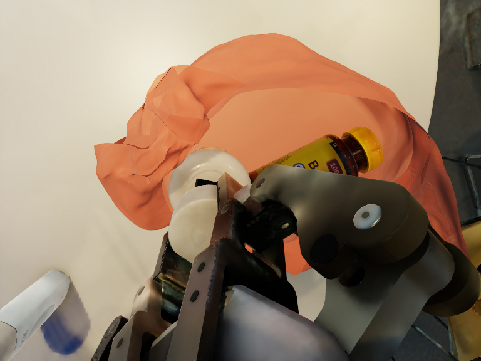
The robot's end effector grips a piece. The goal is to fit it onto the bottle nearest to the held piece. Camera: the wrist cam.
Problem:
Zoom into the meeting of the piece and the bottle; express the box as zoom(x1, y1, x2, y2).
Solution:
zoom(140, 140, 290, 290)
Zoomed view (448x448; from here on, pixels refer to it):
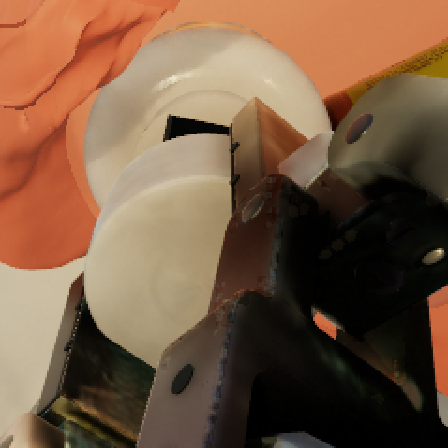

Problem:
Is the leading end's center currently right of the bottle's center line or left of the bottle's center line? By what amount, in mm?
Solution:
left, 0.5 mm

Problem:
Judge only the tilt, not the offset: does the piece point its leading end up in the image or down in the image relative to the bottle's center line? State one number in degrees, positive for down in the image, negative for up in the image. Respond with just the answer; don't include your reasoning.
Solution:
-13

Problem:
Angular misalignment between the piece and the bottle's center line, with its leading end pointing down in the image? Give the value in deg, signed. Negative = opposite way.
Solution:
-13

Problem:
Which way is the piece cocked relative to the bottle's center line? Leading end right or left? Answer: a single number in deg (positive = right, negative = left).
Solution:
0

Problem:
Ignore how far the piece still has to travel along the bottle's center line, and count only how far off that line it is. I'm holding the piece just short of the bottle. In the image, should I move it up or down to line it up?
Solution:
up

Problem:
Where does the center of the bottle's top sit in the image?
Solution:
(210, 176)

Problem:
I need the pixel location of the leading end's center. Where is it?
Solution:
(207, 228)

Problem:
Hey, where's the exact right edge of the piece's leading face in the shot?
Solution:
(310, 226)

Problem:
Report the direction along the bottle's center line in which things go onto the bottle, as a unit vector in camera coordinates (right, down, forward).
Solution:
[-0.10, -0.15, 0.98]

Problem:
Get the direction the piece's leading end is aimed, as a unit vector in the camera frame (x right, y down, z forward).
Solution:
[-0.09, -0.38, 0.92]

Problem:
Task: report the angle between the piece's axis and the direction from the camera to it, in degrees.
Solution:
29°

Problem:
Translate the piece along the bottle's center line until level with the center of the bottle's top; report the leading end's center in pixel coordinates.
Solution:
(208, 211)

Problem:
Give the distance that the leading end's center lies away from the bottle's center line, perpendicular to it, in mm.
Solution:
7.2 mm
